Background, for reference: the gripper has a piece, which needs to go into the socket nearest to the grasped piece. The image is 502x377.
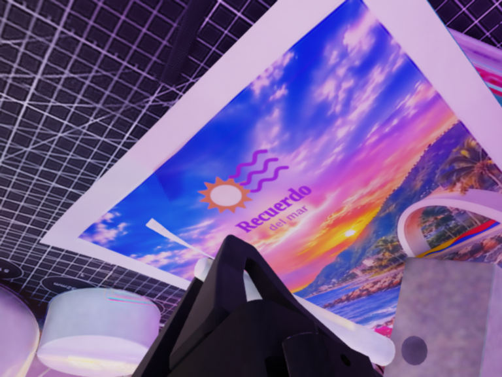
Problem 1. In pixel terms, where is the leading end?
(385, 352)
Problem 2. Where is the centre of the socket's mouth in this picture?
(414, 350)
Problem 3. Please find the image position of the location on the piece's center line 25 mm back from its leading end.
(351, 337)
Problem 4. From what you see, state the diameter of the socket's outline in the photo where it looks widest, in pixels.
30
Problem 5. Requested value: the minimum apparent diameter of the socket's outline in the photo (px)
26
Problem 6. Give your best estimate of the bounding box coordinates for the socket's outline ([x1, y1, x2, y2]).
[401, 336, 427, 365]
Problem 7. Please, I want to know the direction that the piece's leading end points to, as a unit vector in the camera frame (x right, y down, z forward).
[0.77, 0.46, 0.44]
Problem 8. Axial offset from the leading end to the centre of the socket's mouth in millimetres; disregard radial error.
22 mm
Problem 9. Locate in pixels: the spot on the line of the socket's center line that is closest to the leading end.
(391, 340)
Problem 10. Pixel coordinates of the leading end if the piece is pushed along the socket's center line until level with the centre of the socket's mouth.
(407, 361)
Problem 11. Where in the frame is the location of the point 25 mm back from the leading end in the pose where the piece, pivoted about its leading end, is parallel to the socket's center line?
(356, 340)
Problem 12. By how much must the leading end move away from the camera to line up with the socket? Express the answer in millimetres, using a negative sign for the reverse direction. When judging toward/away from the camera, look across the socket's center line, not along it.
-2
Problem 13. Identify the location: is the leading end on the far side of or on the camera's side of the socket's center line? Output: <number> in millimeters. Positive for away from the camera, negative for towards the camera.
2
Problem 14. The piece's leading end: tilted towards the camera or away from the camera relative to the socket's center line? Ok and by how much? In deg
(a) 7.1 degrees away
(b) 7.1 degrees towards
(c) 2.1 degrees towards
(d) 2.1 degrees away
b
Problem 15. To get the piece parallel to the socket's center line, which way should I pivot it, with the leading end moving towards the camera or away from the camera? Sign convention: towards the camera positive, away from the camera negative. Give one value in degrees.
-7.1
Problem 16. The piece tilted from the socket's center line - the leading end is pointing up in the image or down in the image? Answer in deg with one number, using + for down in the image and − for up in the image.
1.8
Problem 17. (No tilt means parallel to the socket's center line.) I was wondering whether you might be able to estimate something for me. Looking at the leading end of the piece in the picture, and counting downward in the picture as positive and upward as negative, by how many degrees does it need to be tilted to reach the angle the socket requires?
-1.8°
